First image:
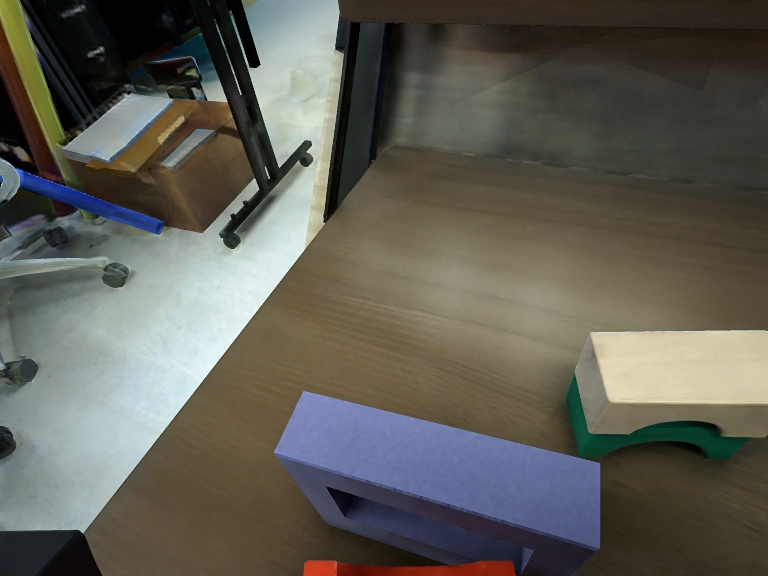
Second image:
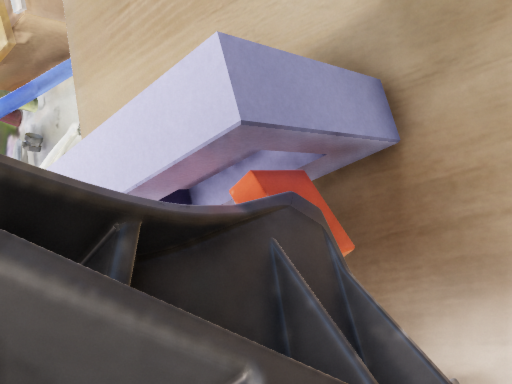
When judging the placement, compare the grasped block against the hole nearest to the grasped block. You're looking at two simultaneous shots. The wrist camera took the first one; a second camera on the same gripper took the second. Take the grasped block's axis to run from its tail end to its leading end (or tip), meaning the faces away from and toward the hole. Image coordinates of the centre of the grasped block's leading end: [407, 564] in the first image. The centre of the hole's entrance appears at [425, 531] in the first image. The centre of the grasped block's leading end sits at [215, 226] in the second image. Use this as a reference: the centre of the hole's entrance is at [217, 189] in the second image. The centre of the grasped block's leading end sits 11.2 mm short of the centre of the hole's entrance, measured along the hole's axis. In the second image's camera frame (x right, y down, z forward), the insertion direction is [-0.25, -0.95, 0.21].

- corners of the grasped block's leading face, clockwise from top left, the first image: [304, 559], [513, 560], [495, 569], [318, 568]
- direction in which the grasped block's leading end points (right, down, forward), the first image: [0.01, -0.80, 0.60]
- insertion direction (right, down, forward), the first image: [0.30, -0.72, 0.62]
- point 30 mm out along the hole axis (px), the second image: [240, 282]
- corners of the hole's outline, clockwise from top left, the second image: [118, 222], [251, 149], [327, 154], [194, 216]
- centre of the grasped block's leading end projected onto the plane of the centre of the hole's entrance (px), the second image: [206, 192]
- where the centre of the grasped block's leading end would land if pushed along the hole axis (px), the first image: [416, 526]

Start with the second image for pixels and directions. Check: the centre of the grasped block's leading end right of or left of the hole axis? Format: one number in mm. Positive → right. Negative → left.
-3.6

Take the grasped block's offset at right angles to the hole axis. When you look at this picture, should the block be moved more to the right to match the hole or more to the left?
right

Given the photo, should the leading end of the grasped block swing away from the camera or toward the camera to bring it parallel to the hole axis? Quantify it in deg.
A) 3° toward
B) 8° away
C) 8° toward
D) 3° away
C

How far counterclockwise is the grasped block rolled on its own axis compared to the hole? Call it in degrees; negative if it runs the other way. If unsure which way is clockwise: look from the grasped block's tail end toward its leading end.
-6

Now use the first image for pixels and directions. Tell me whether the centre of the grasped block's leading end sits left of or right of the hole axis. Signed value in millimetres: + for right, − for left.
-2.9

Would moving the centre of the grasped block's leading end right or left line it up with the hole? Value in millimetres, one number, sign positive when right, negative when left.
2.9

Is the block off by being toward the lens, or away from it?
Toward the lens, 2.1 mm.
